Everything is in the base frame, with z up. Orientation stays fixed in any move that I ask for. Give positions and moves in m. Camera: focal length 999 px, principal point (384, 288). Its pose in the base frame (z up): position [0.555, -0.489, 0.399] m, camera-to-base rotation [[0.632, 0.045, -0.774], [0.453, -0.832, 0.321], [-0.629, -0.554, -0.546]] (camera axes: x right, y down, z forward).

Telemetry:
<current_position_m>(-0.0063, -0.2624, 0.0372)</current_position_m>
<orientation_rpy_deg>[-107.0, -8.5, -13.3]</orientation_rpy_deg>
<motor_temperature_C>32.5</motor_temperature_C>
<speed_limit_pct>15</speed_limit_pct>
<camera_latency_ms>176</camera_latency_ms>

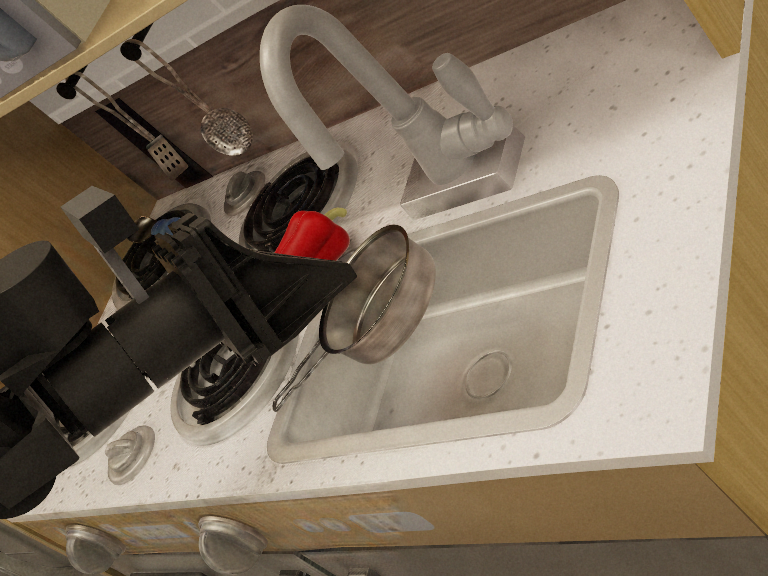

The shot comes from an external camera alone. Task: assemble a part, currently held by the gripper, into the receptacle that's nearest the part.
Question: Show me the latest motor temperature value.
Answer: 32.5 C
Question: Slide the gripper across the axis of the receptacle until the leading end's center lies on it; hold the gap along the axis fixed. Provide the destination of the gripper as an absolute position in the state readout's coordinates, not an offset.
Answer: (0.0131, -0.2611, 0.0372)
